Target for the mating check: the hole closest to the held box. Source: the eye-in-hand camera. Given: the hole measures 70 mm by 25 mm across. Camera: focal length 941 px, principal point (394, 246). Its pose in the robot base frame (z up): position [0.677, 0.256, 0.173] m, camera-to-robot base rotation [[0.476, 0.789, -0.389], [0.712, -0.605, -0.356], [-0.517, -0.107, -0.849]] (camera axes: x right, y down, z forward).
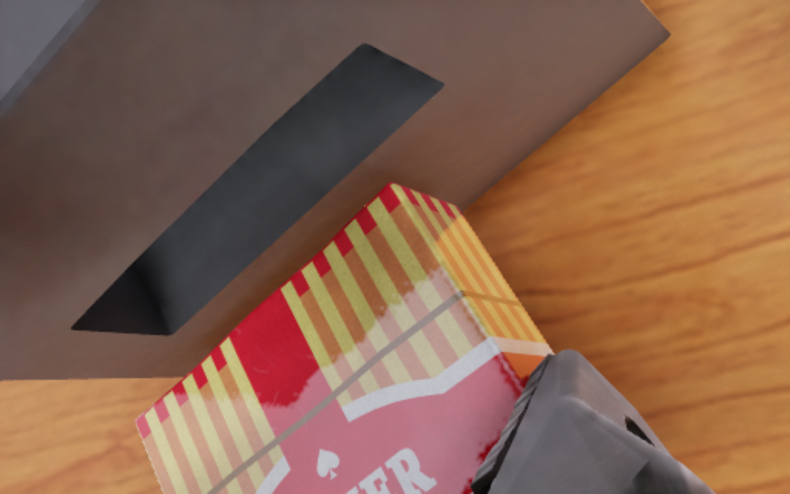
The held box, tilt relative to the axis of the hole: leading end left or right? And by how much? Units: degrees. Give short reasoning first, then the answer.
Leading end at (289, 313)
30 mm back along its center line: (368, 464)
If it were straight, that would be at (370, 466)
The difference has a component of 0.6 px left
At about 6.31 px/mm, that's 0.6 / 6.31 = 0.1 mm
Its tail end leans asin(0.1 / 30) = 0° that way
=> 0 degrees

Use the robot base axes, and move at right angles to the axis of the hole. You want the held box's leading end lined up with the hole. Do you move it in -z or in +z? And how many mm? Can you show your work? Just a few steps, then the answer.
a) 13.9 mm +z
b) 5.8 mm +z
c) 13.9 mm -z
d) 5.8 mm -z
Move right ≈ 2.6 mm, along [0.00, 0.86, -0.51]
Move away from the camera ≈ -17.7 mm, along [0.00, -0.51, -0.86]
z: 2.6 × -0.51 + -17.7 × -0.86 = 13.9 mm
=> a

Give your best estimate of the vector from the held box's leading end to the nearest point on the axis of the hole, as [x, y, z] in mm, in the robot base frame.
[0.0, 11.2, 14.0]

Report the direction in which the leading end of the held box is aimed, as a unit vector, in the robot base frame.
[-1.00, -0.03, -0.05]

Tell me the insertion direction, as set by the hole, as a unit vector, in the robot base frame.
[-1.00, 0.00, 0.00]

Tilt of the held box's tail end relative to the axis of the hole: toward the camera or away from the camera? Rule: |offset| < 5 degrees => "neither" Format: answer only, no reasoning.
neither

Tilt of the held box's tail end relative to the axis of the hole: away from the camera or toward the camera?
Toward

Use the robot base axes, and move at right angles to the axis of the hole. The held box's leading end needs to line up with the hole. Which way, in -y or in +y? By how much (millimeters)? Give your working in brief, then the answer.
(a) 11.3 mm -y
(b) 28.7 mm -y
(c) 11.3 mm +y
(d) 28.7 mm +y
Move right ≈ 2.6 mm, along [0.00, 0.86, -0.51]
Move away from the camera ≈ -17.7 mm, along [0.00, -0.51, -0.86]
y: 2.6 × 0.86 + -17.7 × -0.51 = 11.3 mm
=> c

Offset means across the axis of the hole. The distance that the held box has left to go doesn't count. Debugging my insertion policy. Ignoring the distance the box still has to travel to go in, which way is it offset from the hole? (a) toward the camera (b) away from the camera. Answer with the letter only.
b

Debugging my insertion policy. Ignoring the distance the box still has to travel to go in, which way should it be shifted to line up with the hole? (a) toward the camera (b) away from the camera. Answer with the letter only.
a

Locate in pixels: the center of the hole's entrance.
(251, 209)

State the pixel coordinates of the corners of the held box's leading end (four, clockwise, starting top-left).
(128, 421), (389, 177), (455, 202), (211, 420)

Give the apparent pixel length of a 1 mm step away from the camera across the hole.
3.0

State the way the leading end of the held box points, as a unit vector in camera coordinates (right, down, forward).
[-0.47, -0.77, 0.44]

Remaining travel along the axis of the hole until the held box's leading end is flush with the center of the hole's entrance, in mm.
11.8 mm

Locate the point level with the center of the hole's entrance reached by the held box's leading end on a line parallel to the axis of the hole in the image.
(260, 259)

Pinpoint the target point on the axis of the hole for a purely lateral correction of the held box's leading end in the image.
(282, 268)

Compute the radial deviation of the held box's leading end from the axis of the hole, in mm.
17.9 mm
